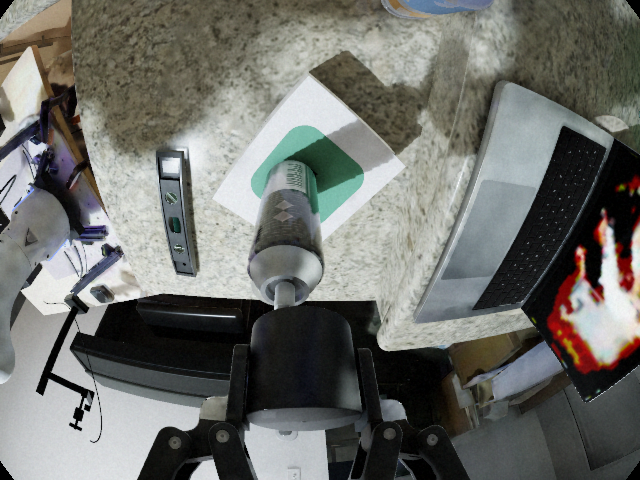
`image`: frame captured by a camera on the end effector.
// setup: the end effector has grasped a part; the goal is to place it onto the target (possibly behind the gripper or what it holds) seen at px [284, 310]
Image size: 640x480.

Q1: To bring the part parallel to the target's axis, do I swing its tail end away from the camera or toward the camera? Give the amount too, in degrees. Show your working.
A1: If it were straight, the part would be seen about 59° from end-on
It's seen about 59° from end-on
Its tail end leans 59 - 59 = 0°
Answer: 0 deg
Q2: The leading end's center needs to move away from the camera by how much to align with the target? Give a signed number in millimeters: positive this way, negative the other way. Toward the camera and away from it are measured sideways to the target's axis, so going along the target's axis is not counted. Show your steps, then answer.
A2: Leading end at (301, 334), target at (284, 310)
Gap along the axis ≈ 17.0 mm
Pushed straight on, it lands at (300, 308)
Its miss has a component of 2.4 px toward the camera
Scale that way ≈ 1.03 px/mm
Offset = 2.4 / 1.03 = 2.3 mm
Answer: 2.3
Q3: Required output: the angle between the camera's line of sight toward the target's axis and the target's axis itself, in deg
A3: 54
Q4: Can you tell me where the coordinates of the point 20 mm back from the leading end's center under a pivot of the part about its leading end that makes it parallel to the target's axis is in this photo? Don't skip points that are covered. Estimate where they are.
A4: (302, 369)
